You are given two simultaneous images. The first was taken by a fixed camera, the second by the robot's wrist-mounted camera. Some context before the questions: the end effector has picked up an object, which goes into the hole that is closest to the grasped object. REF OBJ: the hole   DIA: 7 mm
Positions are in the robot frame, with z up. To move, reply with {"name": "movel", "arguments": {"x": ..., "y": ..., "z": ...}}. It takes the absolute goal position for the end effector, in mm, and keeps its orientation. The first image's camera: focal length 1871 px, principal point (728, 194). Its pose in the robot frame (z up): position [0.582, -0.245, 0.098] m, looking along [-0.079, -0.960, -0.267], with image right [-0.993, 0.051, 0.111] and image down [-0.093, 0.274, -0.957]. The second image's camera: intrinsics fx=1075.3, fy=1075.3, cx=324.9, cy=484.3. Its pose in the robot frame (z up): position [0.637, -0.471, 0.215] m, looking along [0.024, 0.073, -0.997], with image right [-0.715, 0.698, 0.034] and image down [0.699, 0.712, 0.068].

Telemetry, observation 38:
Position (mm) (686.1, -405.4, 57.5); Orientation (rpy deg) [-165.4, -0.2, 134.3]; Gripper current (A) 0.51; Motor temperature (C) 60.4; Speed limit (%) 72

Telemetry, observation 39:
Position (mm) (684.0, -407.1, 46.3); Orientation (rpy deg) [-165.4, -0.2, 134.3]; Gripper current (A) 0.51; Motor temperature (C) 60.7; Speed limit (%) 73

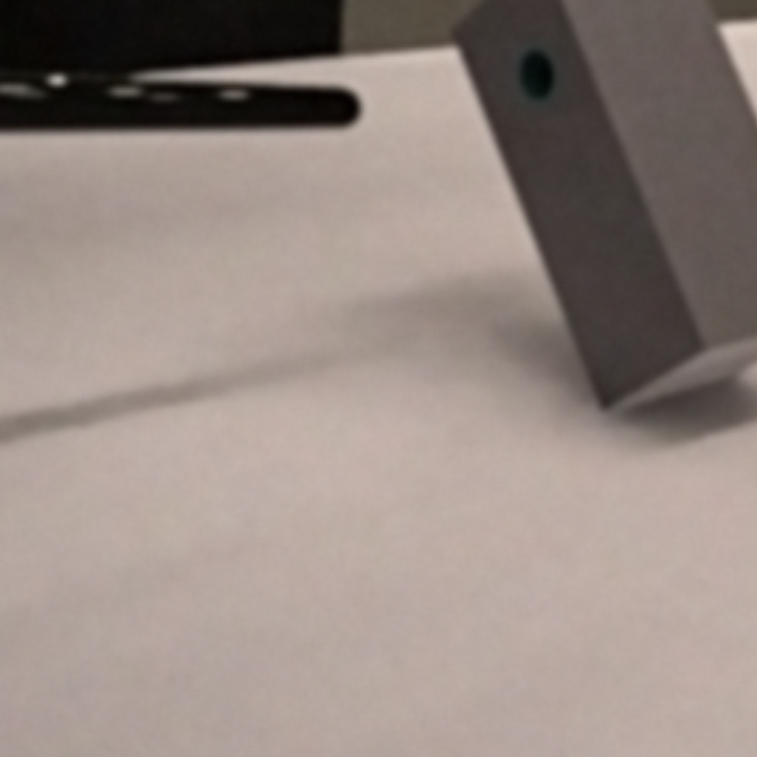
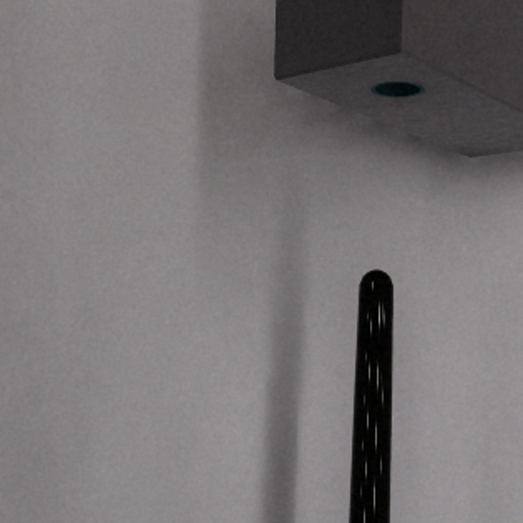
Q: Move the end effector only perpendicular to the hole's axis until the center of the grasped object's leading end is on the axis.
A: {"name": "movel", "arguments": {"x": 682.5, "y": -405.5, "z": 48.8}}

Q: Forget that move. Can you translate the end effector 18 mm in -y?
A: {"name": "movel", "arguments": {"x": 684.0, "y": -425.1, "z": 46.3}}
